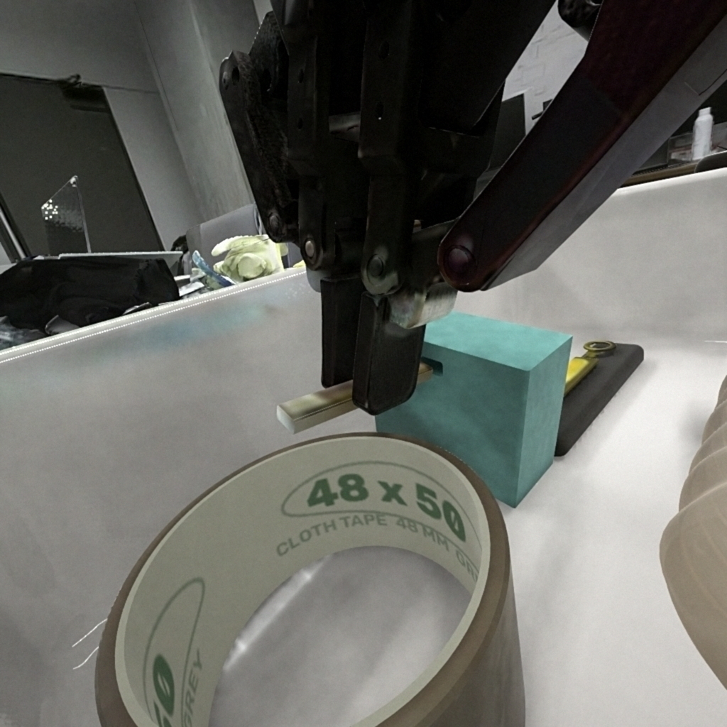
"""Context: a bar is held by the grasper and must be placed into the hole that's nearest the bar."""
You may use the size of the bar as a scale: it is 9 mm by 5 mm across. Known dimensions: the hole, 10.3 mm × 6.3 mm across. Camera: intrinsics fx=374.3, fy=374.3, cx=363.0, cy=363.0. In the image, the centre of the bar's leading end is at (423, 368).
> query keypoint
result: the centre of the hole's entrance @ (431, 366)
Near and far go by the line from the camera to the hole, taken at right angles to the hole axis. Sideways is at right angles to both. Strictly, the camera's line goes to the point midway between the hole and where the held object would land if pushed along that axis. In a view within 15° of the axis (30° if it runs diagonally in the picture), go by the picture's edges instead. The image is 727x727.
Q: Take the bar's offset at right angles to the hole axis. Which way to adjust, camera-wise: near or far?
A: Far.
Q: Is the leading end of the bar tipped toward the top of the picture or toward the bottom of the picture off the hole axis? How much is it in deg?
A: down, 7°
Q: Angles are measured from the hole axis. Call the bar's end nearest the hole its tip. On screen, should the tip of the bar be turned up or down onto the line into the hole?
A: up
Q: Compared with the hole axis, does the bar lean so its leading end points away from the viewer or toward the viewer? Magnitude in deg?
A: away, 7°
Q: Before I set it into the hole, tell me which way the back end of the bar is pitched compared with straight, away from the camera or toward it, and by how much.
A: Toward the camera by 7°
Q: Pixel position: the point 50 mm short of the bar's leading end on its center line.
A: (312, 409)
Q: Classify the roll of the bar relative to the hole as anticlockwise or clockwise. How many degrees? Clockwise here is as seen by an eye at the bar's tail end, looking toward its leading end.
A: clockwise, 11°
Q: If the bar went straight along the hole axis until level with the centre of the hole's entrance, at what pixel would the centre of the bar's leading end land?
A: (432, 363)
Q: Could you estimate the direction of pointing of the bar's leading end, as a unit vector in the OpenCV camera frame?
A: [0.73, -0.22, 0.64]
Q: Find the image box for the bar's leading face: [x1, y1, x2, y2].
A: [412, 357, 434, 379]
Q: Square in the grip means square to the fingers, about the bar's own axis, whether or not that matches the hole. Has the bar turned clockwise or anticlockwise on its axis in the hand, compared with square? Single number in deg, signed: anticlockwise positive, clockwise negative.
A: -6
